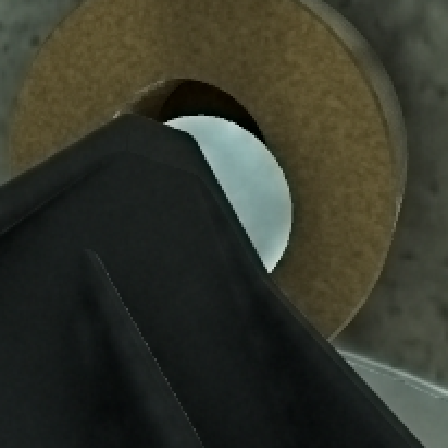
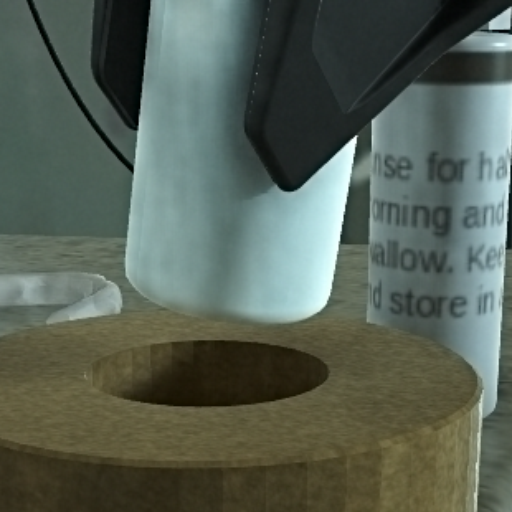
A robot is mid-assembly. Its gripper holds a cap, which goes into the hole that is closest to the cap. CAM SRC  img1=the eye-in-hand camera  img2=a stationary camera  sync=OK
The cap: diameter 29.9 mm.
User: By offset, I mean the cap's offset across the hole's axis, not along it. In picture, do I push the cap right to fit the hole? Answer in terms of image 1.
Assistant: No
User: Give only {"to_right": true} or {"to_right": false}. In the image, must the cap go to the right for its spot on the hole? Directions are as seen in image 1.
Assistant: {"to_right": false}
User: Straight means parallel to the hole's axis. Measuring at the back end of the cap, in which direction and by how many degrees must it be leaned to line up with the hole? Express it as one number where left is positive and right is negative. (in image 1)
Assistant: -5°
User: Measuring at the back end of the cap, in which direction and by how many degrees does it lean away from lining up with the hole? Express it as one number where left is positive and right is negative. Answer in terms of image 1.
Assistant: +5°
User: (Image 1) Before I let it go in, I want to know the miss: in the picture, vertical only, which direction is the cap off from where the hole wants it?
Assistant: Down
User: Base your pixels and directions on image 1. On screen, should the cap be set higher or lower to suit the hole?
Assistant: higher
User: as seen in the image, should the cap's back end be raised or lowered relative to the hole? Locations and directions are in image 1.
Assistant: it should be raised.
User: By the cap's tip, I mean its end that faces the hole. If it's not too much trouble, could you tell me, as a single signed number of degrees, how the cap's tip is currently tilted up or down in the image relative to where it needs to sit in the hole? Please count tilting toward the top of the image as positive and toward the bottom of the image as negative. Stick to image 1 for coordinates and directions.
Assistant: +8°
